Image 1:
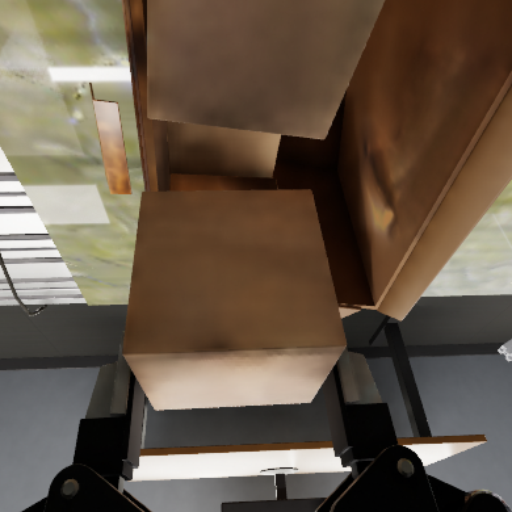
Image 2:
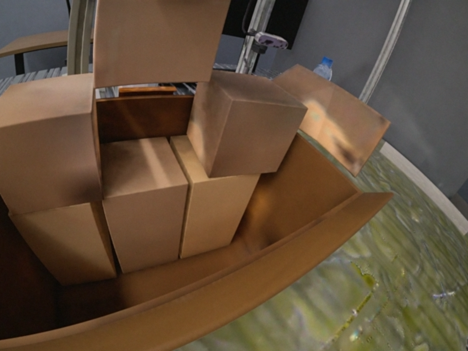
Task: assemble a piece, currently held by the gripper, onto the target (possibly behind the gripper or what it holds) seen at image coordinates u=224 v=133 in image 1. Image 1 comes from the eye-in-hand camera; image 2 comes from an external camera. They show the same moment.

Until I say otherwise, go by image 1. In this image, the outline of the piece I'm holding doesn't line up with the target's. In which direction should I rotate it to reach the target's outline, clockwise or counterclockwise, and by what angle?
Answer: Clockwise, 3.1°.
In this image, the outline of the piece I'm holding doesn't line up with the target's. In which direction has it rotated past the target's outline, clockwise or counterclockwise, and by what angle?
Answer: Counterclockwise, 3.1°.
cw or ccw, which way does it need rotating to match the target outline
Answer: cw
